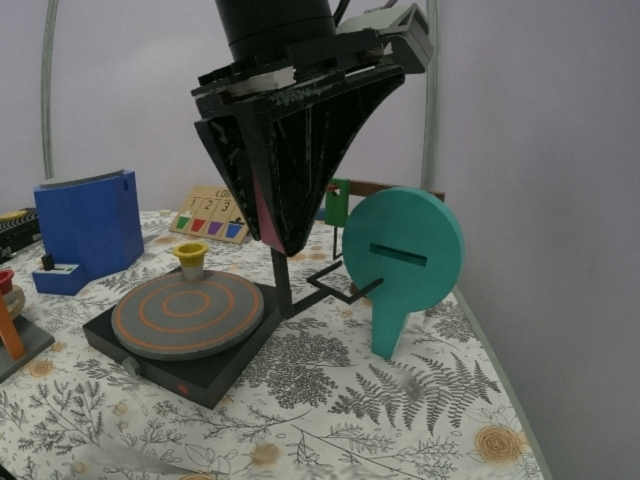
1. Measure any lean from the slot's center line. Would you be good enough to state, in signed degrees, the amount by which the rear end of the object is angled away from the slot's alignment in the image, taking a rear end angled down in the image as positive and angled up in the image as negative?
+7°
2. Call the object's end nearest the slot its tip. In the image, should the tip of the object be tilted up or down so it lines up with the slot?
down
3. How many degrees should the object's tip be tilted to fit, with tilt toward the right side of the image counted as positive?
-13°
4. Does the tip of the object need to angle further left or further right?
Further left
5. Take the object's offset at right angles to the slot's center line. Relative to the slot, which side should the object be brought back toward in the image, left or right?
Right
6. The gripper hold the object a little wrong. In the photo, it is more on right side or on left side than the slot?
Left side
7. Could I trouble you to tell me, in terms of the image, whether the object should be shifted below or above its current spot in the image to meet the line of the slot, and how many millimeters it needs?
Above, 11.1 mm
